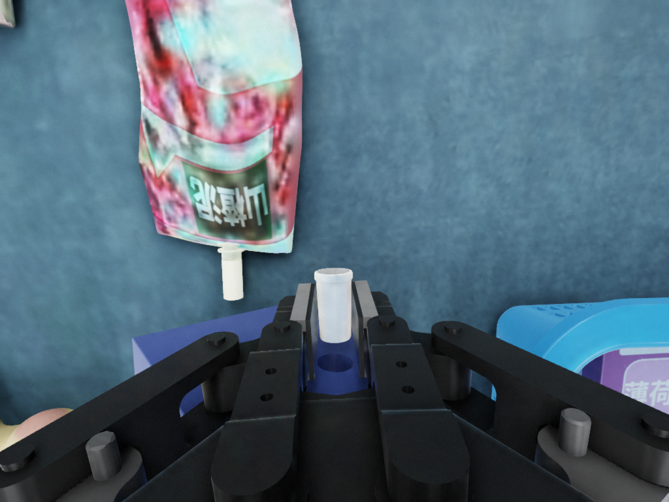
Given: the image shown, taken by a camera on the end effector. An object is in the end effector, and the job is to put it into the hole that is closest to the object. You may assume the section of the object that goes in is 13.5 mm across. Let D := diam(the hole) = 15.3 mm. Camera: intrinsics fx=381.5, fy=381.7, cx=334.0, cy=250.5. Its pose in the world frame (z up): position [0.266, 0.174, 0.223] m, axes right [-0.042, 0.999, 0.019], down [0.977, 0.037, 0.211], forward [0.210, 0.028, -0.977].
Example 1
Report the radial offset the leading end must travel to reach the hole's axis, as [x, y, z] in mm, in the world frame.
[0.0, 0.4, -1.8]
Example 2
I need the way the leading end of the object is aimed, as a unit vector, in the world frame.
[1.00, 0.07, 0.07]
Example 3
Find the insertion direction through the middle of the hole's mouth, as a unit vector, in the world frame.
[1.00, 0.00, 0.00]
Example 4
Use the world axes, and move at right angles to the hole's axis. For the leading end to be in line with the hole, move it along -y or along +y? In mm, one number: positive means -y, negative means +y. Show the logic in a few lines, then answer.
Move right ≈ 0.3 mm, along [0.00, 1.00, 0.04]
Move farther from the camera ≈ 1.8 mm, along [0.00, 0.04, -1.00]
y: 0.3 × 1.0 + 1.8 × 0.04 = 0.4 mm
Answer: -0.4
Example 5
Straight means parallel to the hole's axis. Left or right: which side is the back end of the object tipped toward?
Left
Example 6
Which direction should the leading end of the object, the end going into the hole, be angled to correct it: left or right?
left
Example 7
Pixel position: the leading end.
[335, 337]
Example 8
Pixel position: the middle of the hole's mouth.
[335, 362]
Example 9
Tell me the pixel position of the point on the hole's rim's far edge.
[335, 353]
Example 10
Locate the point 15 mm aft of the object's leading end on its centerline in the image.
[334, 301]
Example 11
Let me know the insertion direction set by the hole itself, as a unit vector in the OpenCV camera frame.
[-0.04, 0.98, 0.21]
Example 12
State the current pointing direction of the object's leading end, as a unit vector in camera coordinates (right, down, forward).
[0.03, 0.99, 0.15]
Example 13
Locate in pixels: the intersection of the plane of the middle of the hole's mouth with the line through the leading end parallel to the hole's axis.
[334, 364]
